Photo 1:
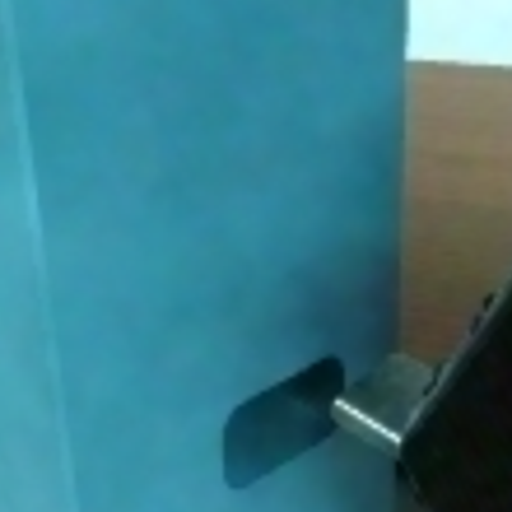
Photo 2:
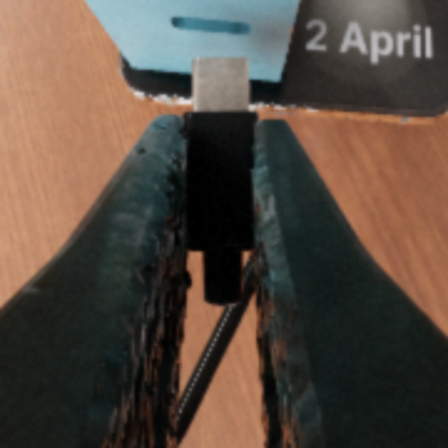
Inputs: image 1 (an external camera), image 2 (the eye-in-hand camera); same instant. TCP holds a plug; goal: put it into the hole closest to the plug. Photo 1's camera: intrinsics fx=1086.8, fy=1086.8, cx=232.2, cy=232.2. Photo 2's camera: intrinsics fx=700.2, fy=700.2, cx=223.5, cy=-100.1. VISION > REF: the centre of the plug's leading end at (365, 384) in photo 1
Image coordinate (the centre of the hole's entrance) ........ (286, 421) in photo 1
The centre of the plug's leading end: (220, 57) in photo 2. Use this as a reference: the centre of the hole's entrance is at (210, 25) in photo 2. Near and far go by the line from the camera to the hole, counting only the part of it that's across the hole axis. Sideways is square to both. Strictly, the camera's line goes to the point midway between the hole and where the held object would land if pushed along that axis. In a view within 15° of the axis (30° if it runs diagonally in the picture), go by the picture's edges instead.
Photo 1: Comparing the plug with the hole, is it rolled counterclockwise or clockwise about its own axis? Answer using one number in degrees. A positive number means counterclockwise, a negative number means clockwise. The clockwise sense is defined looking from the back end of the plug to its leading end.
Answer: 0.9
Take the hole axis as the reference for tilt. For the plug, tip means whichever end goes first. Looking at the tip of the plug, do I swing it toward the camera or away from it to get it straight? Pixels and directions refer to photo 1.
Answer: Away
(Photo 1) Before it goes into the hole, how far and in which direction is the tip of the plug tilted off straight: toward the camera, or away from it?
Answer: 9.4° toward the camera
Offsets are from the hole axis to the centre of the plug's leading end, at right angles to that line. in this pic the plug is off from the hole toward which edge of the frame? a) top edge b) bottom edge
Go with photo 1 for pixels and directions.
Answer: a
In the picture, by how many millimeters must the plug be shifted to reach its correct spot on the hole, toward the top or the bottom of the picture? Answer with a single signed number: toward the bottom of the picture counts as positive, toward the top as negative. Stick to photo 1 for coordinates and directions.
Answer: +5 mm
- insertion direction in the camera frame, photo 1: [-0.65, -0.31, 0.69]
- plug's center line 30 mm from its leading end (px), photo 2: (223, 289)
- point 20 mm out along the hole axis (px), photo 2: (196, 161)
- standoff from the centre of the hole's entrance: 6 mm
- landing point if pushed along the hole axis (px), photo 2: (224, 18)
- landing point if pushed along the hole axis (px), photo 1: (306, 351)
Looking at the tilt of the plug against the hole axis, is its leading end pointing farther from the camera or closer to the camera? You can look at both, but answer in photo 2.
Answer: closer
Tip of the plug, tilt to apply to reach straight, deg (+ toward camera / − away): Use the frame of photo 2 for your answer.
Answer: -6.7°
